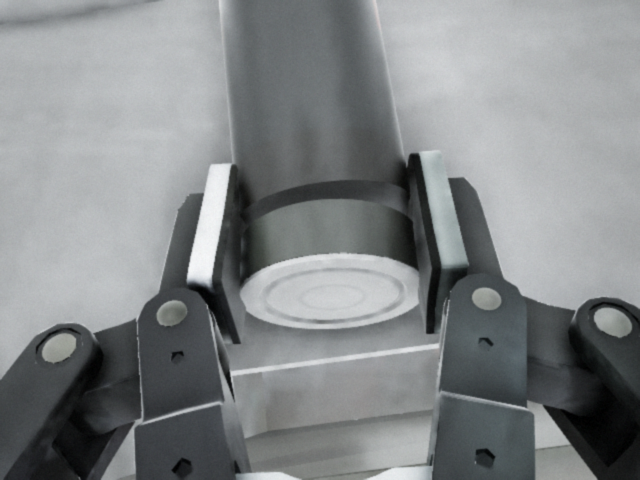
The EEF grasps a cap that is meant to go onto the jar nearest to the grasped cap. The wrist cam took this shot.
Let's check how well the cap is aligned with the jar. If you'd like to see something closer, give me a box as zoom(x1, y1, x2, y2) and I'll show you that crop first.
zoom(170, 80, 530, 440)
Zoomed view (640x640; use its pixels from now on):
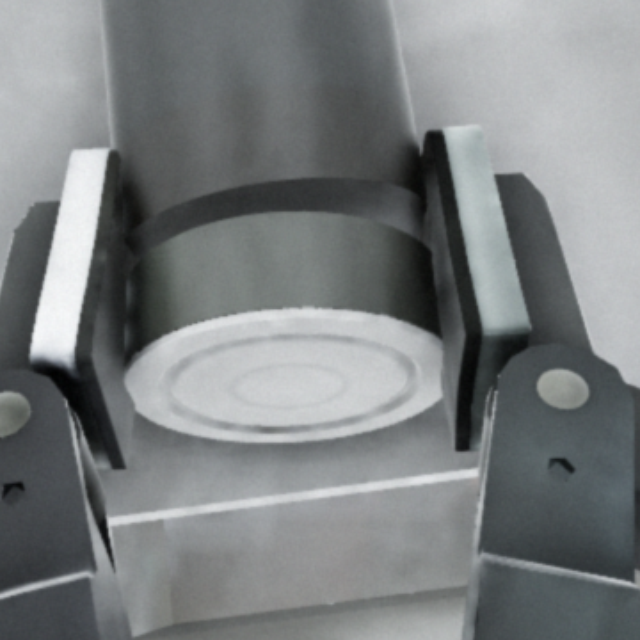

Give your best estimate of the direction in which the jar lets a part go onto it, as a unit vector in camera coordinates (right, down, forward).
[-0.13, -0.95, 0.29]

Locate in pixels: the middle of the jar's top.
(276, 241)

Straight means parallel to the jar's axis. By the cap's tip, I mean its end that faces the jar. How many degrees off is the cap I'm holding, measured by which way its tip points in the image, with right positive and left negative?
4°

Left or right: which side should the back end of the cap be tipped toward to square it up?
Right

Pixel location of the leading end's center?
(284, 295)

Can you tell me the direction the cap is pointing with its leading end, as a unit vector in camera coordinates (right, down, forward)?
[-0.04, -0.88, 0.46]

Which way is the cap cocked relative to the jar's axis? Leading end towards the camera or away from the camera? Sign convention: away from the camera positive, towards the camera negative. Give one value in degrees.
+11

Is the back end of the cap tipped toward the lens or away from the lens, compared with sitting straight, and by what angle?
Toward the lens, 11°

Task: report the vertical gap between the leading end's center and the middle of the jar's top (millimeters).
7.2

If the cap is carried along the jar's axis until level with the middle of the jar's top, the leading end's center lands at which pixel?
(277, 243)

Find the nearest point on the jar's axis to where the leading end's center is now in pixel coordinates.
(283, 294)

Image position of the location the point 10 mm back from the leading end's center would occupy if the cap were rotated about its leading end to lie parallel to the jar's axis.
(294, 371)

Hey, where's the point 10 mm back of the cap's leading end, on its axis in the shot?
(288, 367)
